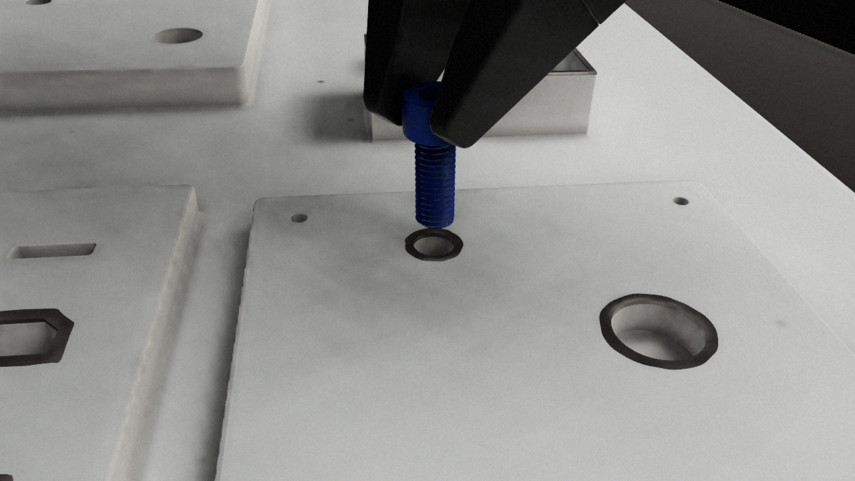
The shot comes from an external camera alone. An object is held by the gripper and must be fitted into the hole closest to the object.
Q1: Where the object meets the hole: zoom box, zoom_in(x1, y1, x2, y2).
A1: zoom_in(320, 120, 510, 310)
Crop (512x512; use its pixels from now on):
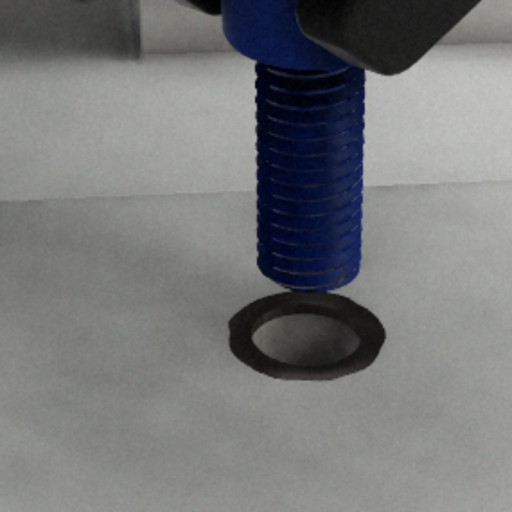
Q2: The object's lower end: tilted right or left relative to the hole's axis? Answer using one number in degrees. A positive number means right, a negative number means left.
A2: 1
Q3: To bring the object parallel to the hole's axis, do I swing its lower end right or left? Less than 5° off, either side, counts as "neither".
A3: neither
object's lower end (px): (308, 266)
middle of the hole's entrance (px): (306, 334)
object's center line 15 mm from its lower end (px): (310, 96)
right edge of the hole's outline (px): (362, 336)
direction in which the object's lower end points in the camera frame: [0.00, 0.82, 0.57]
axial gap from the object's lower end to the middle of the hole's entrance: 6.2 mm
